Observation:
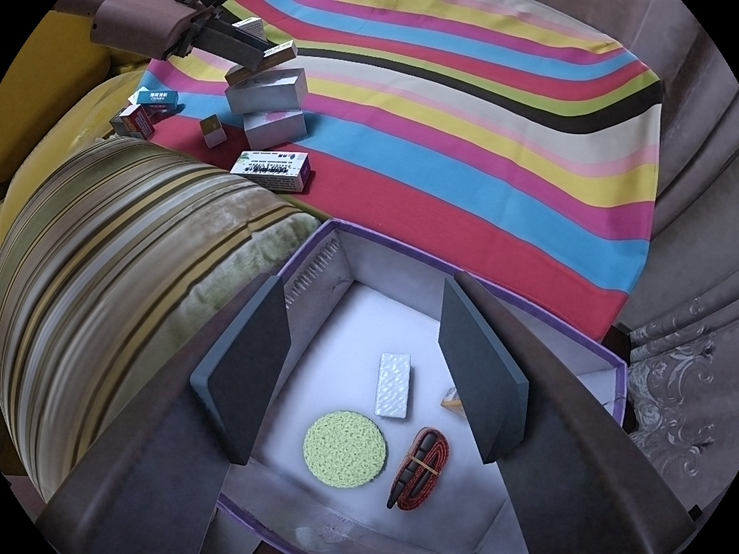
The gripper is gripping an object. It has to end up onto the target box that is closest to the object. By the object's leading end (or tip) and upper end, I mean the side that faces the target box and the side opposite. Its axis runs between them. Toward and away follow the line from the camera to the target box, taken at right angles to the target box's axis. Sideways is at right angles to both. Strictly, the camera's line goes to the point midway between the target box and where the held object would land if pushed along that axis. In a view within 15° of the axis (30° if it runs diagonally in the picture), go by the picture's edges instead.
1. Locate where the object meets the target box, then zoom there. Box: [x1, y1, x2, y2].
[170, 0, 330, 160]
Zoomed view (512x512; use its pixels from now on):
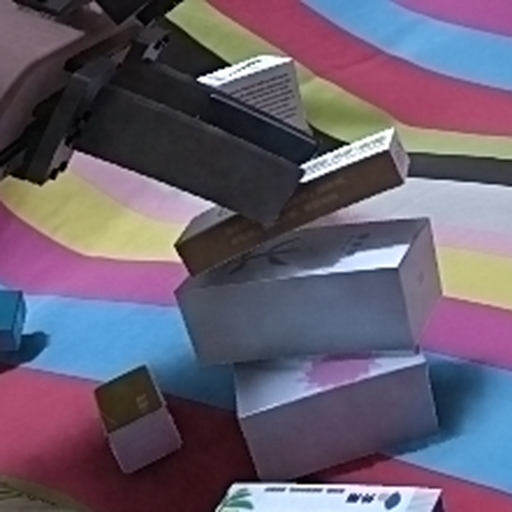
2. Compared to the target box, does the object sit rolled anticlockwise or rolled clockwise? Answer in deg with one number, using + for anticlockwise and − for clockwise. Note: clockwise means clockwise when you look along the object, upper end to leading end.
14.4
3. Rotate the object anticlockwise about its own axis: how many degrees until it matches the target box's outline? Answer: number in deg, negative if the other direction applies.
-14.4
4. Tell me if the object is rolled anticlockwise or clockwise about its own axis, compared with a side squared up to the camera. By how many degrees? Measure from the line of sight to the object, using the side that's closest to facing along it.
15.0° clockwise
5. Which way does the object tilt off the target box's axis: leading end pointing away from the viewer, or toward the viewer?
Toward
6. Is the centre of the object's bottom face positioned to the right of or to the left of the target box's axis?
Right
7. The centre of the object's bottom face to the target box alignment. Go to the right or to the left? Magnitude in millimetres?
2.8 mm left
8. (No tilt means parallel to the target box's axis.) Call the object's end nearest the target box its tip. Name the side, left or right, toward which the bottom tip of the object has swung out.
right
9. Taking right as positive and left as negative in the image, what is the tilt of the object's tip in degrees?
12.4°
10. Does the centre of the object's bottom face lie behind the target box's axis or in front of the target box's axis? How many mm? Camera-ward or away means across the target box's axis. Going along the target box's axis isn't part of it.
Hard to tell from this view: probably between 3.0 mm in front and 8.0 mm behind. A closer look or another angle would help.
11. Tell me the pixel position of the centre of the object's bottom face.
(300, 216)
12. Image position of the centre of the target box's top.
(300, 250)
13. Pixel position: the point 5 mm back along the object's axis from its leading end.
(294, 204)
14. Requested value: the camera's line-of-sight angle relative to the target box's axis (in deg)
67.8
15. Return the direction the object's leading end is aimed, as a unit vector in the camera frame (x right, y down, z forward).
[0.23, 0.43, 0.87]
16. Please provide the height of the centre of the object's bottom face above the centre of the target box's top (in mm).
11.5
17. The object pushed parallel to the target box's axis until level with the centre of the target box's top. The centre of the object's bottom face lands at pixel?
(306, 243)
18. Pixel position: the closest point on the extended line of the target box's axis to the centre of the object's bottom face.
(293, 222)
